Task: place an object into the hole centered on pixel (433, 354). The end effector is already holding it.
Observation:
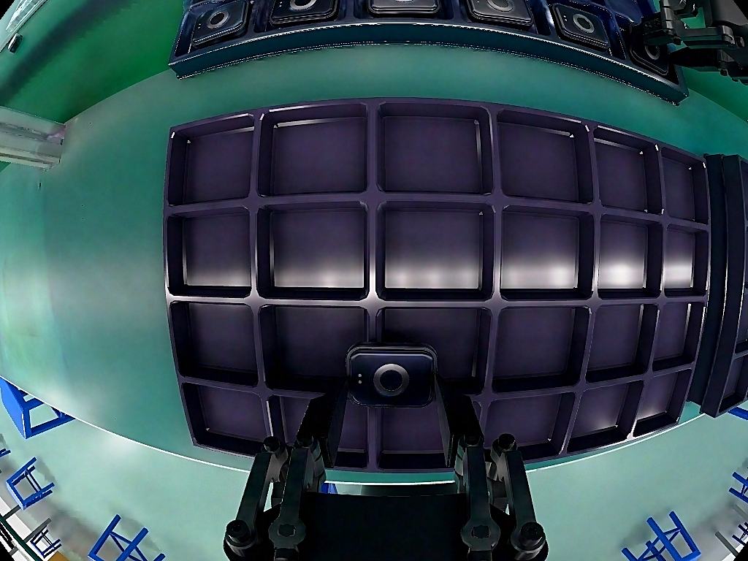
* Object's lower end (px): x=391, y=372
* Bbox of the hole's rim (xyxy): [375, 307, 492, 396]
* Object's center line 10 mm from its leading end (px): x=391, y=379
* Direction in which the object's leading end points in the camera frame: [0.07, -0.11, 0.99]
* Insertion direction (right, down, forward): [0.06, -0.11, 0.99]
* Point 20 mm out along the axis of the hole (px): x=438, y=367
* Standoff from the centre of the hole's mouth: 2.9 mm
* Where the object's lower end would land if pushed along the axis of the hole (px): x=391, y=371

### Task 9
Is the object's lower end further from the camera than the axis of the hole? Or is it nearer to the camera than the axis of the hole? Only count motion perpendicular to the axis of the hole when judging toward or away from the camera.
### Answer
Further

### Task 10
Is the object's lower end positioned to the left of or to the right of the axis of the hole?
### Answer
Left

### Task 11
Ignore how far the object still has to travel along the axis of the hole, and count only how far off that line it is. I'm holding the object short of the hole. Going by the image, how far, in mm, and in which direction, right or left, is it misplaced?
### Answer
26.2 mm, left

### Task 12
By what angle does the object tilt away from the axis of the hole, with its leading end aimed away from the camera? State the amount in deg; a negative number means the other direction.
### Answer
0.0
